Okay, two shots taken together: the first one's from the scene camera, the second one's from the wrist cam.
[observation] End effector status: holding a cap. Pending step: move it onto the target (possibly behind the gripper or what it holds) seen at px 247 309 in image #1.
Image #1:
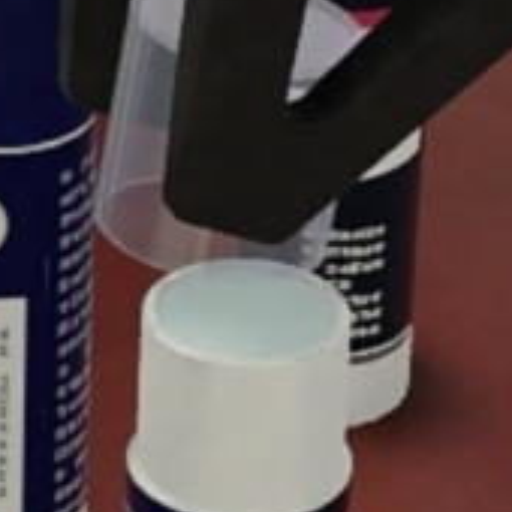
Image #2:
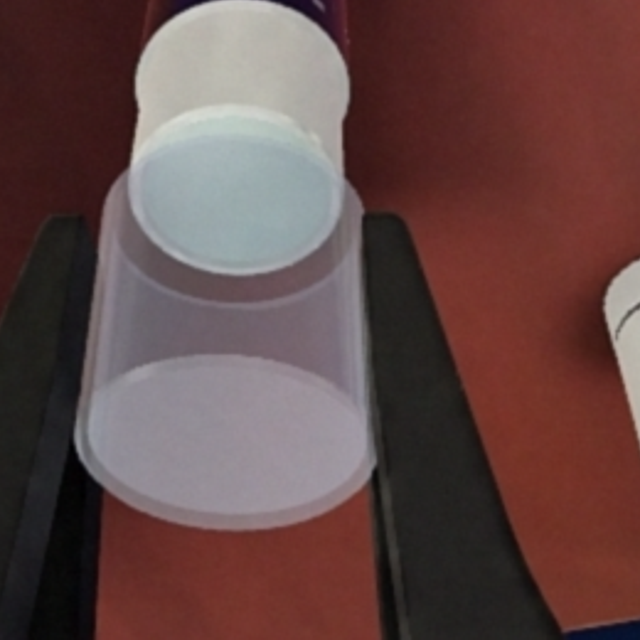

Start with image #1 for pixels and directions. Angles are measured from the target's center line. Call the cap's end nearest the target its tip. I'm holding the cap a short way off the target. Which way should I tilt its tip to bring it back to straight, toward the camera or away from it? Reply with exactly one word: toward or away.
away
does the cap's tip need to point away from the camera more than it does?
yes
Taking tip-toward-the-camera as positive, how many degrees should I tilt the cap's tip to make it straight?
-4 degrees
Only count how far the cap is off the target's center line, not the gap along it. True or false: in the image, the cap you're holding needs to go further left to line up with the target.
False
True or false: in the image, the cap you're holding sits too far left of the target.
True
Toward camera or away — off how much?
1.6 mm toward the camera.
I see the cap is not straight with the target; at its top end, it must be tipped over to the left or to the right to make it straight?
It must be tipped to the left.
